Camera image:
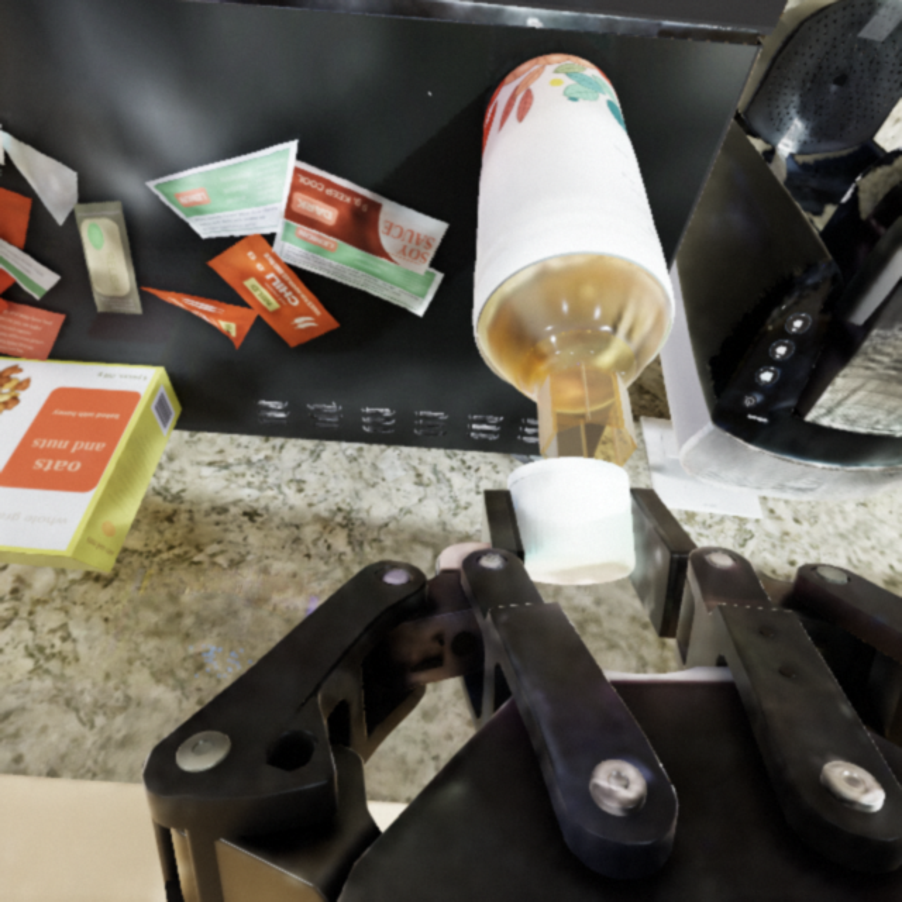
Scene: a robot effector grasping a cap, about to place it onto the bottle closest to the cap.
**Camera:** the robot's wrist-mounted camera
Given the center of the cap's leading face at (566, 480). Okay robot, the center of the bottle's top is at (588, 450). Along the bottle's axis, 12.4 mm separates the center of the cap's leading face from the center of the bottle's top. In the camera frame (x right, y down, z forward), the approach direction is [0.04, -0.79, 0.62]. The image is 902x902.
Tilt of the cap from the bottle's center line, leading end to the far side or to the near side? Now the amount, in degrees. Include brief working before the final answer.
If it were straight, the cap would be seen about 55° from end-on
It's seen about 68° from end-on
Its tail end leans 68 - 55 = 13° to the far side, so its leading end points to the near side
Answer: 13 degrees to the near side
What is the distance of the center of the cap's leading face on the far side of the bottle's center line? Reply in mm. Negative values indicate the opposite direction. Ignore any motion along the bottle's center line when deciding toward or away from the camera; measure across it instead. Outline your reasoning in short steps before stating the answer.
Leading end at (566, 480), bottle at (588, 450)
Gap along the axis ≈ 12.4 mm
Pushed straight on, it lands at (563, 444)
Its miss has a component of 8.8 px to the near side
Scale that way ≈ 2.2 px/mm
Offset = 8.8 / 2.2 = 4.0 mm
Answer: -4.0
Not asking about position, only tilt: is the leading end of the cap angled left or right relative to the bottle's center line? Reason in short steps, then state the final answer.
Leading end at (566, 480)
20 mm back along its center line: (568, 553)
If it were straight, that would be at (572, 546)
The difference has a component of 5.2 px left
At about 4.06 px/mm, that's 5.2 / 4.06 = 1.3 mm
Its tail end leans asin(1.3 / 20) = 4° that way, so its leading end points right
Answer: Right
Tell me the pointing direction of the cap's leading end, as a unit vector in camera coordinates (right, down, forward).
[0.05, -0.91, 0.42]
